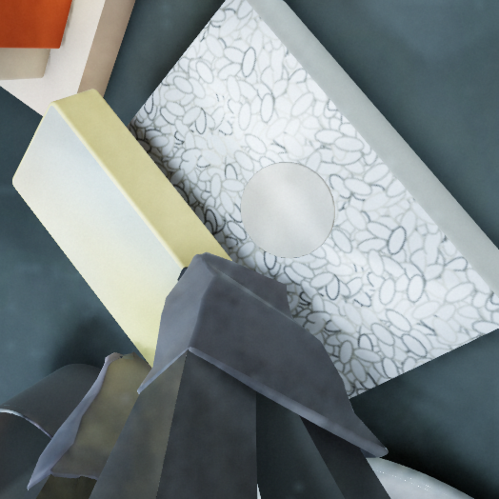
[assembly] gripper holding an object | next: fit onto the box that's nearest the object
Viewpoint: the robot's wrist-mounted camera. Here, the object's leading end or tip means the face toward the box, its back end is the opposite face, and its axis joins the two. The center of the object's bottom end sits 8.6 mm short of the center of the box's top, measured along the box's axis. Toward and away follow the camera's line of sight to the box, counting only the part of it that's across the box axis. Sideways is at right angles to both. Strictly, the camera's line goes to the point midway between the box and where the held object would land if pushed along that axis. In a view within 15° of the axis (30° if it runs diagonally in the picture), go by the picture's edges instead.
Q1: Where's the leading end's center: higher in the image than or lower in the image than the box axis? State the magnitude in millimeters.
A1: Lower, 2.0 mm

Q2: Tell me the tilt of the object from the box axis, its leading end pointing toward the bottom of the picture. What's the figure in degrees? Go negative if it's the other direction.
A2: -5

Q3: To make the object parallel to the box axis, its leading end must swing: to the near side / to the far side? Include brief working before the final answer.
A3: Leading end at (186, 278)
10 mm back along its center line: (153, 301)
If it were straight, that would be at (157, 294)
The difference has a component of 7.5 px to the far side
At about 4.16 px/mm, that's 7.5 / 4.16 = 1.8 mm
Its back end leans asin(1.8 / 10) = 10° that way, so its leading end points to the near side
So: Far side

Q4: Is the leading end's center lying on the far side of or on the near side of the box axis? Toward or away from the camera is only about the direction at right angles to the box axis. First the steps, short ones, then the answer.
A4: Leading end at (186, 278), box at (284, 211)
Gap along the axis ≈ 8.6 mm
Pushed straight on, it lands at (207, 266)
Its miss has a component of 93.4 px to the far side
Scale that way ≈ 4.54 px/mm
Offset = 93.4 / 4.54 = 20.6 mm
So: Far side

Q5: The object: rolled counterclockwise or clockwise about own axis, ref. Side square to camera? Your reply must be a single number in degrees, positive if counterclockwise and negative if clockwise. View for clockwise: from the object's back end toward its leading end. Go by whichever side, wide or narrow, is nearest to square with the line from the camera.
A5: 2

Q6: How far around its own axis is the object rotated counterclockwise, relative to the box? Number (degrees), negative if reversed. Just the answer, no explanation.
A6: -1

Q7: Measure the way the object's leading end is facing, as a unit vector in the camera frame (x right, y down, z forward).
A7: [0.65, -0.43, 0.62]

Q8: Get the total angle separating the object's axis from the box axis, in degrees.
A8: 12 deg
